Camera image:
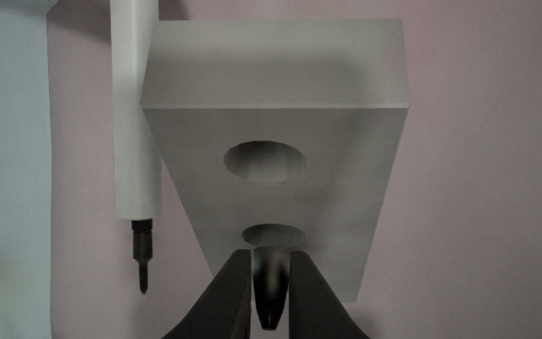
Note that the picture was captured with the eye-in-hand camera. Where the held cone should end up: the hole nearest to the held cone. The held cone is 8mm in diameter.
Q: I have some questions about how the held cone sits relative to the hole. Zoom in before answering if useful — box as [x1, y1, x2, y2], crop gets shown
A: [190, 179, 350, 339]
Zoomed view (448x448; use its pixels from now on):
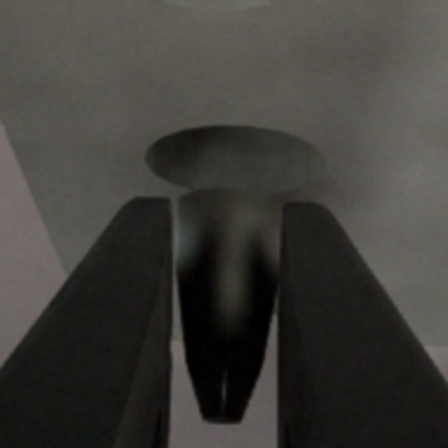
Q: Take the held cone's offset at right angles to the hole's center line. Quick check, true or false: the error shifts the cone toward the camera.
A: False
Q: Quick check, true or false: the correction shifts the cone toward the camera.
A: True
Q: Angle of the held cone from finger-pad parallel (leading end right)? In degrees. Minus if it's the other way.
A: 1
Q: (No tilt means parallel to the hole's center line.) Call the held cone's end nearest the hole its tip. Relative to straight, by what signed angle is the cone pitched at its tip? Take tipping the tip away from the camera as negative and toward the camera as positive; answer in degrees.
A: +5°
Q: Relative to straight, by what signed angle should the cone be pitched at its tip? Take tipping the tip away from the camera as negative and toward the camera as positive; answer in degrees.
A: -5°
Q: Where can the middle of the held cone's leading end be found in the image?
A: x=230, y=199
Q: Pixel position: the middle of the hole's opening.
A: x=234, y=162
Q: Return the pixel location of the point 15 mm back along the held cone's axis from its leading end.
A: x=223, y=406
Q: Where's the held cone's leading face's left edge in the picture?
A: x=176, y=197
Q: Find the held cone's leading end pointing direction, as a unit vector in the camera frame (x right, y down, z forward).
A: [0.04, -0.91, 0.41]
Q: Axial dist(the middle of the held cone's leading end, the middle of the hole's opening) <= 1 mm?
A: Yes
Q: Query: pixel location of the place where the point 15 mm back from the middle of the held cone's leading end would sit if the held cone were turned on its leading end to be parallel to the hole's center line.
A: x=223, y=402
